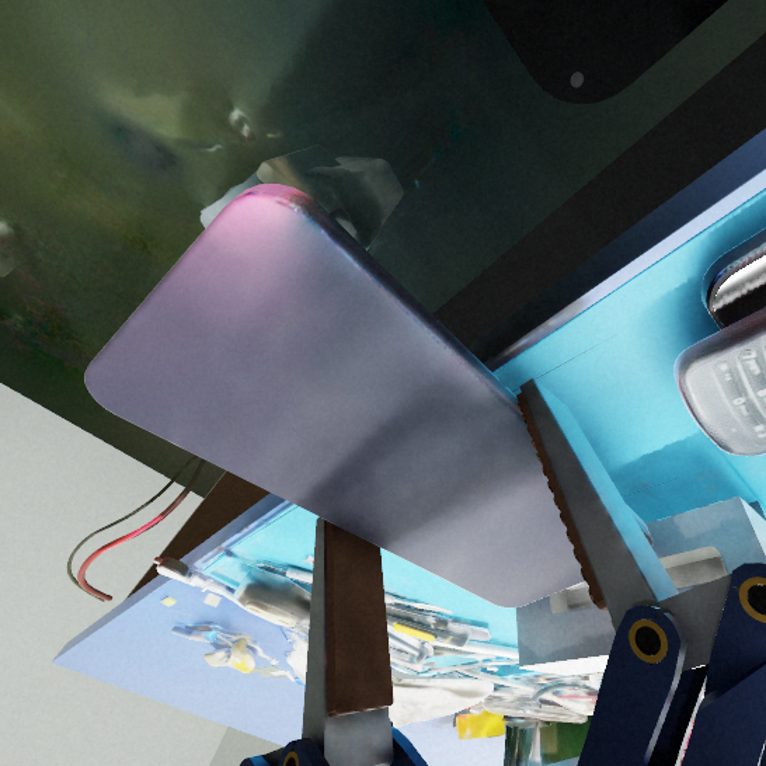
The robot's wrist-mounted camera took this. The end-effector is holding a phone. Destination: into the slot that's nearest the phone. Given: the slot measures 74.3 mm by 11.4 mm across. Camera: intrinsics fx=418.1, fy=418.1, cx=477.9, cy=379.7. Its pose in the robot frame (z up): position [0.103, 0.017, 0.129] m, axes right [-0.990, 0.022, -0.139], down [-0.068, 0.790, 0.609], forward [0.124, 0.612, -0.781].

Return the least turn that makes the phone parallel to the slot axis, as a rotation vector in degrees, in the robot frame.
[-5, -3, 5]
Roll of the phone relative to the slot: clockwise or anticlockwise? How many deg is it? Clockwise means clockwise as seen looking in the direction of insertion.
anticlockwise, 9.3°
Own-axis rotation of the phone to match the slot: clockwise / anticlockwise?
clockwise
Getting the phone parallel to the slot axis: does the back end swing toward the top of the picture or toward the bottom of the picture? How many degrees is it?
down, 7.1°
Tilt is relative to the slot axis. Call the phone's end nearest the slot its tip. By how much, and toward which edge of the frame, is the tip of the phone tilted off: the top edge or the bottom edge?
7.1° toward the bottom edge
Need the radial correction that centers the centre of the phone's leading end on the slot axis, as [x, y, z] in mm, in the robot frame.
[-14.0, -10.4, 6.0]
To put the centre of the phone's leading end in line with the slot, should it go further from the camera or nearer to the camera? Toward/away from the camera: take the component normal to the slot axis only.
nearer
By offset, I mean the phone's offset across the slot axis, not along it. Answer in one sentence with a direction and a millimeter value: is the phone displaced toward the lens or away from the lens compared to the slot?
It is displaced 18.0 mm away from the lens.
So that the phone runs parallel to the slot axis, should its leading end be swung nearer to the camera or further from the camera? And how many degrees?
nearer, 1.1°
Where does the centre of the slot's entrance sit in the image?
(626, 582)
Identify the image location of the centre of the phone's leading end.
(577, 573)
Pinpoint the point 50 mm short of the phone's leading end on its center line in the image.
(507, 525)
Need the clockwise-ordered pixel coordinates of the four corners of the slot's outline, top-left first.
(548, 585), (716, 544), (728, 577), (551, 613)
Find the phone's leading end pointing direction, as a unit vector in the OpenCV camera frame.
[0.62, 0.58, 0.52]
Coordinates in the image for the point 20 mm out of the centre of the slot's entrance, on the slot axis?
(599, 571)
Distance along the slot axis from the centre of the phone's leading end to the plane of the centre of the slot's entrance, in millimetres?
6.5 mm
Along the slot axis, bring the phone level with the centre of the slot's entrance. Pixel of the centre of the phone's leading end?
(585, 576)
